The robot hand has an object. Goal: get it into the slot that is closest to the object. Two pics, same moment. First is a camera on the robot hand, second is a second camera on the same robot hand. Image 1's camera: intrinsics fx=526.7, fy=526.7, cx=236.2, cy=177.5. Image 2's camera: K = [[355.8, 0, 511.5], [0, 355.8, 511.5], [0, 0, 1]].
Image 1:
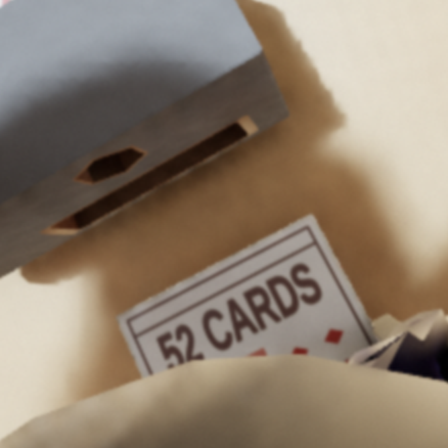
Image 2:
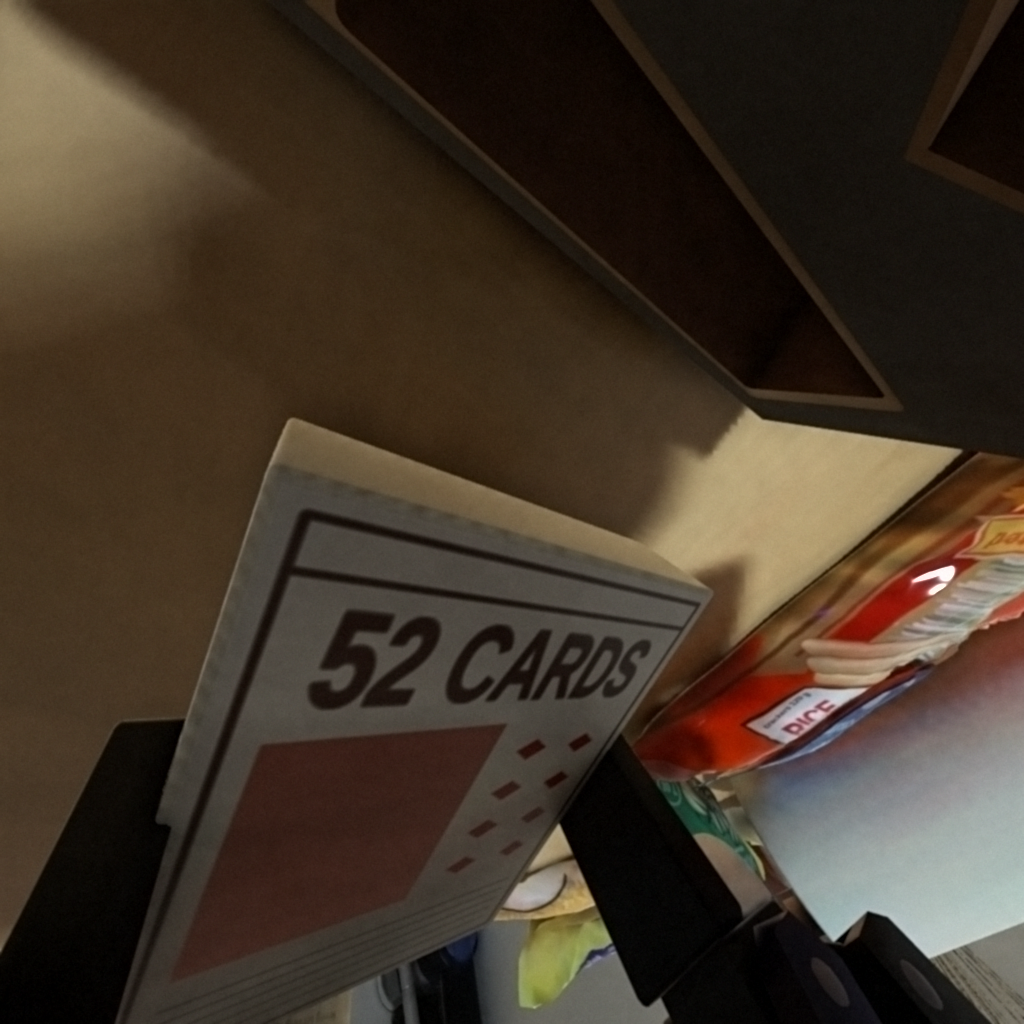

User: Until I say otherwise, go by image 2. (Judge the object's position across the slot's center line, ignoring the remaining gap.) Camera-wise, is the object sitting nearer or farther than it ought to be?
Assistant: farther
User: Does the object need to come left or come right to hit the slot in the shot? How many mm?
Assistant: Left, 2.5 mm
